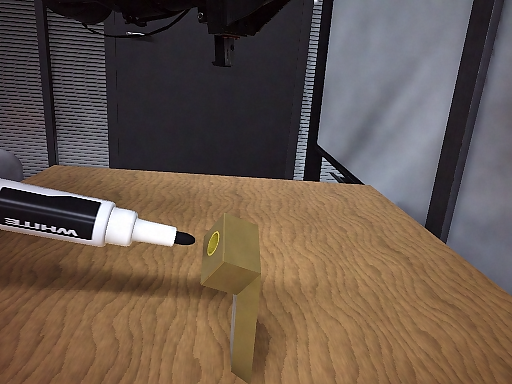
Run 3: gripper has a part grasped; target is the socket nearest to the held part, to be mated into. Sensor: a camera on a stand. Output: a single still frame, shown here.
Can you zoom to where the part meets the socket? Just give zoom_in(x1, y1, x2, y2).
zoom_in(110, 170, 270, 330)
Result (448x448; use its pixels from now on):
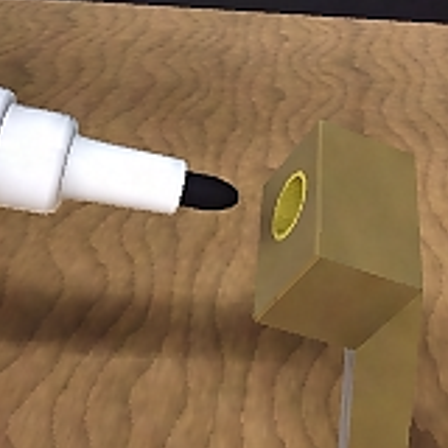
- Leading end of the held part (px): [238, 198]
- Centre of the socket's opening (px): [289, 205]
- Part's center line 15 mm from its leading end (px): [111, 174]
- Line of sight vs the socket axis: 69.5°
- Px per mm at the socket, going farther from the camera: 2.8
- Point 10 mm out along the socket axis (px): [215, 180]
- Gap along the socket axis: 7.2 mm
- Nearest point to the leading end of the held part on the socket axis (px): [236, 187]
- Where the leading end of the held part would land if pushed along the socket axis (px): [292, 216]
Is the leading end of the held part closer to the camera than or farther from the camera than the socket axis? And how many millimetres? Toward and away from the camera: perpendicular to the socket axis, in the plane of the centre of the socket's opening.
2.5 mm closer
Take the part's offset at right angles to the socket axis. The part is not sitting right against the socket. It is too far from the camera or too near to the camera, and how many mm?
Too near to the camera, by 2.5 mm.
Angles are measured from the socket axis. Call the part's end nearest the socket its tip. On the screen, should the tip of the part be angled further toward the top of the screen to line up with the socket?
No
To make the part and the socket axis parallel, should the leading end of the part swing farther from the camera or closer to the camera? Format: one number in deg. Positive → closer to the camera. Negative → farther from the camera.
-12.1
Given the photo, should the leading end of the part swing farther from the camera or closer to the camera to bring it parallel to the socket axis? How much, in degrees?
12.1° farther
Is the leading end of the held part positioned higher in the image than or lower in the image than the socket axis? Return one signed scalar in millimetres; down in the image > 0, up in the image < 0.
1.2
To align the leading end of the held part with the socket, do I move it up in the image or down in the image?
Up
